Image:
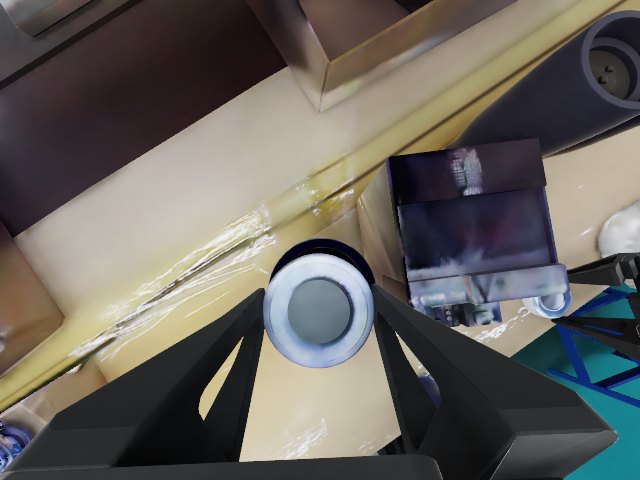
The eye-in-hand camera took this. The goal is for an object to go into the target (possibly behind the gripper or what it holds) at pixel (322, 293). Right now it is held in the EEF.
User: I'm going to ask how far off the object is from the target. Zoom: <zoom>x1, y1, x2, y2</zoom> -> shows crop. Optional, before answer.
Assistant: <zoom>260, 220, 440, 400</zoom>
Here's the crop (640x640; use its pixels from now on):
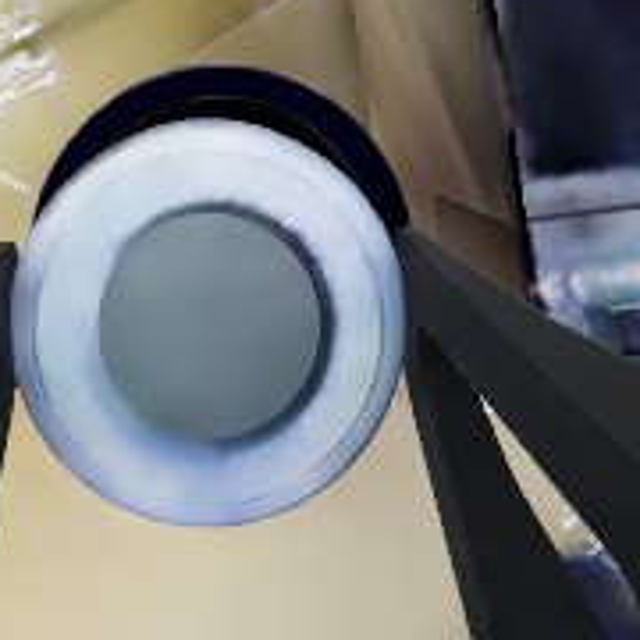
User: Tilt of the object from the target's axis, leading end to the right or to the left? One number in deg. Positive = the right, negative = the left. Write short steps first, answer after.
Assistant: Leading end at (207, 298)
10 mm back along its center line: (208, 316)
If it were straight, that would be at (207, 316)
The difference has a component of 1.3 px to the right
At about 6.53 px/mm, that's 1.3 / 6.53 = 0.2 mm
Its tail end leans asin(0.2 / 10) = 1° that way, so its leading end points to the left
=> -1
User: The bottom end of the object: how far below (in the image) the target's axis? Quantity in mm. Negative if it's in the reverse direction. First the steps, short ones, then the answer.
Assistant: Leading end at (207, 298), target at (221, 260)
Gap along the axis ≈ 17.0 mm
Pushed straight in, it lands at (208, 274)
Its miss has a component of 14.2 px toward the bottom of the picture
Scale that way ≈ 5.3 px/mm
Offset = 14.2 / 5.3 = 2.7 mm
=> +2.7
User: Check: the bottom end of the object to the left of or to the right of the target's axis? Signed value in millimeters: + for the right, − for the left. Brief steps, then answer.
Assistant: Leading end at (207, 298), target at (221, 260)
Gap along the axis ≈ 17.0 mm
Pushed straight in, it lands at (208, 274)
Its miss has a component of 12.3 px to the left
Scale that way ≈ 5.25 px/mm
Offset = 12.3 / 5.25 = 2.3 mm
=> -2.3
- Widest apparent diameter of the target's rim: 330 px
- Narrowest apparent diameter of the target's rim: 322 px
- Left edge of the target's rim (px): (57, 260)
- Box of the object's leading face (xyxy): [27, 119, 386, 481]
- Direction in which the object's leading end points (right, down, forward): [-0.02, 0.04, 1.00]
